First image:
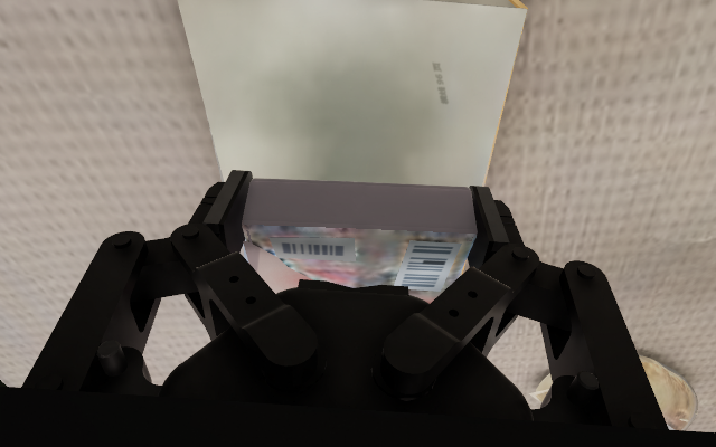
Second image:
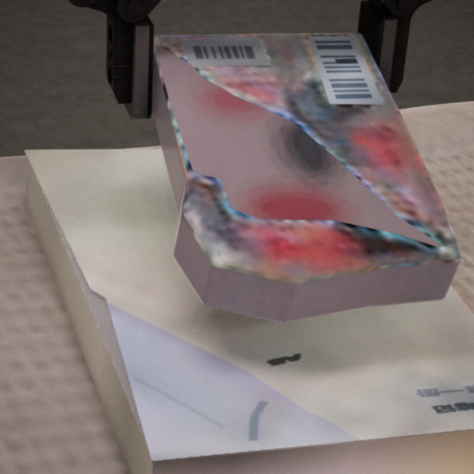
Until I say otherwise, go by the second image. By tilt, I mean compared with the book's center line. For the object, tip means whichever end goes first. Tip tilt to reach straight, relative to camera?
16° toward the camera.
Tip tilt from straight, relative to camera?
16° away from the camera.
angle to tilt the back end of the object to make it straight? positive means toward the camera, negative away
-16°
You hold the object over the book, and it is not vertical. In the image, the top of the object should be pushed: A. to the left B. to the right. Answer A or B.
A
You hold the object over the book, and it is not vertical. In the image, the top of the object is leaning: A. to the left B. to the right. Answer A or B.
B
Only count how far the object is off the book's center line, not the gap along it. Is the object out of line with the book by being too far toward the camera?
Yes
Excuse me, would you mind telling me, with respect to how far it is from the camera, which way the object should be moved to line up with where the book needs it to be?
Farther from the camera
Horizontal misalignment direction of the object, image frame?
right
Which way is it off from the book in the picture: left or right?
Right
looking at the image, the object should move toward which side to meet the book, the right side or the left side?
the left side
